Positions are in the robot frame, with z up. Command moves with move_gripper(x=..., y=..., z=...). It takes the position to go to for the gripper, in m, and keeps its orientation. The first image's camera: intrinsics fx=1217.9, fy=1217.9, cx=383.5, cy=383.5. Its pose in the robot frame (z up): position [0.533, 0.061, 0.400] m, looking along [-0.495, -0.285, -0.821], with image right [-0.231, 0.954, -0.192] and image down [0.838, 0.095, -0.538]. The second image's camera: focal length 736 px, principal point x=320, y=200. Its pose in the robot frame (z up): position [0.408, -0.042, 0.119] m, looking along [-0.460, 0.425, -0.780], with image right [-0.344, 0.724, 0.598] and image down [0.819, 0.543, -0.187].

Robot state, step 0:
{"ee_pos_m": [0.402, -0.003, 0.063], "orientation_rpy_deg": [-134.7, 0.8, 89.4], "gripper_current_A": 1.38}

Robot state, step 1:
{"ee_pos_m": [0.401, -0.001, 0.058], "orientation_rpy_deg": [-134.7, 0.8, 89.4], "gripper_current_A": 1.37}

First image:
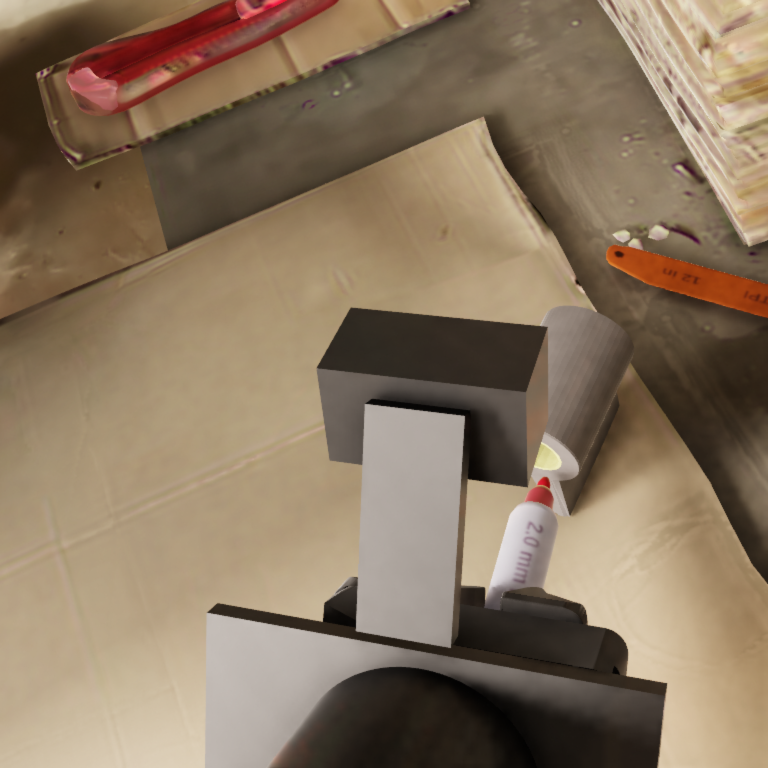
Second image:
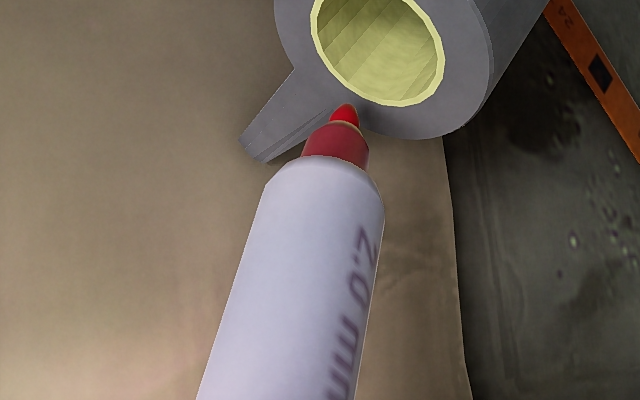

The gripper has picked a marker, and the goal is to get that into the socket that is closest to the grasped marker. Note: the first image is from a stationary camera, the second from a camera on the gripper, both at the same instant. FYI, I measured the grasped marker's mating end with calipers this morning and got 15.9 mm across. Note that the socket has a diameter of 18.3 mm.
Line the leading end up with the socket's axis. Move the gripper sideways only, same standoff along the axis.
move_gripper(x=0.400, y=-0.006, z=0.067)
